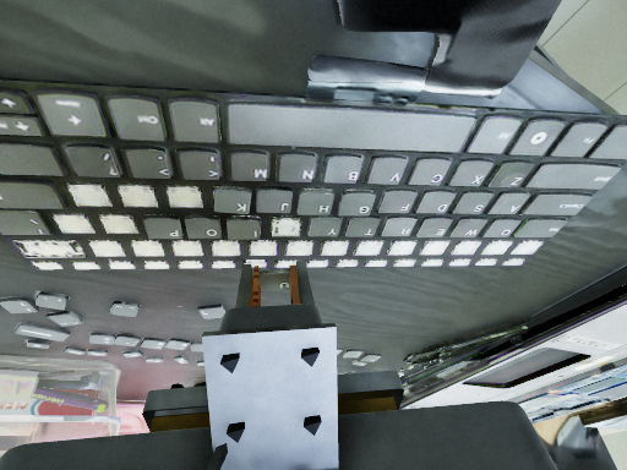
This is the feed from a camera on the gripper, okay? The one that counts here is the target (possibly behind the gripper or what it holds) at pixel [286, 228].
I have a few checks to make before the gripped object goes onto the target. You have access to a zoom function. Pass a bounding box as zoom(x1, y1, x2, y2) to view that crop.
zoom(200, 190, 330, 320)
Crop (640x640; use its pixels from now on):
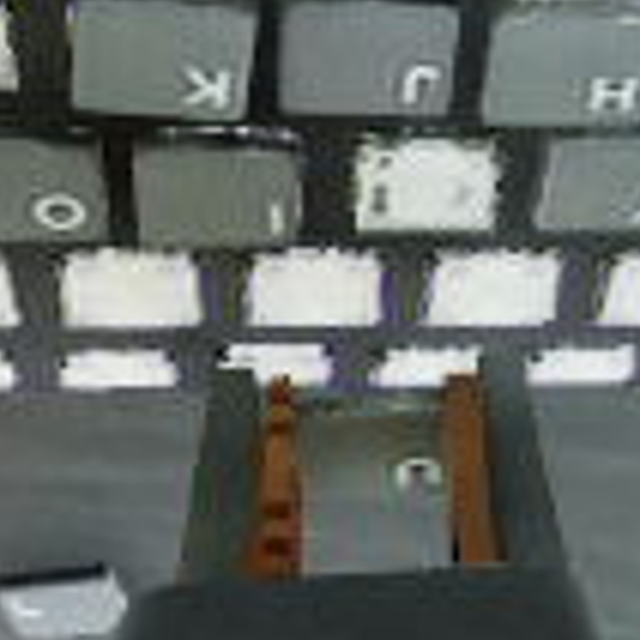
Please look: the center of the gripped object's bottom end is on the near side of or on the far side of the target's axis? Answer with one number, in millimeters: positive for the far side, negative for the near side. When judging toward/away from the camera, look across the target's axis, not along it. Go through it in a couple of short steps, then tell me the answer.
Leading end at (370, 438), target at (429, 191)
Gap along the axis ≈ 24.8 mm
Pushed straight on, it lands at (363, 224)
Its miss has a component of 29.3 px to the far side
Scale that way ≈ 6.21 px/mm
Offset = 29.3 / 6.21 = 4.7 mm
Answer: 4.7
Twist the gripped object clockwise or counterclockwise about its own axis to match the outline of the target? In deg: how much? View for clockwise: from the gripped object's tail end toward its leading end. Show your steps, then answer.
Across its leading end, its midline runs from (286, 442) to (454, 434)
Matched to the target, that would run from (286, 439) to (454, 436)
So it's rolled about 4° counterclockwise
Answer: clockwise, 4 deg
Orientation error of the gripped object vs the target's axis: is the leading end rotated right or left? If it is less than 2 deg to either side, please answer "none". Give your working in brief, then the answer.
Leading end at (370, 438)
10 mm back along its center line: (374, 535)
If it were straight, that would be at (374, 535)
The difference has a component of 0.3 px right
At about 11.34 px/mm, that's 0.3 / 11.34 = 0.0 mm
Its tail end leans asin(0.0 / 10) = 0° that way
Answer: none
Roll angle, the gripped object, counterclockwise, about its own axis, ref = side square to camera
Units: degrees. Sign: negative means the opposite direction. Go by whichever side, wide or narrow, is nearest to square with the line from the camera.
0
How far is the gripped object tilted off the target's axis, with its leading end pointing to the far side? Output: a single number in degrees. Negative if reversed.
0
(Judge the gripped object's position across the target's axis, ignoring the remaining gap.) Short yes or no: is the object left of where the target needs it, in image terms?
Yes
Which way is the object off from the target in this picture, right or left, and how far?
Left, 6.7 mm
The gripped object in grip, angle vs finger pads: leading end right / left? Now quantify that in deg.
Hard to tell from this view: somewhere between 43 deg left and 18 deg right. I'd look again from closer, or from another side.
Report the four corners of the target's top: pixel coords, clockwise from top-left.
(361, 147), (506, 148), (493, 233), (356, 233)
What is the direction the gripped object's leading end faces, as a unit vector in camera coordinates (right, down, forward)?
[-0.09, -0.80, 0.60]
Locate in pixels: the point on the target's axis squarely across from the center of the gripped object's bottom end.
(443, 407)
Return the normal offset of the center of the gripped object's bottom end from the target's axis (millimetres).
8.2 mm
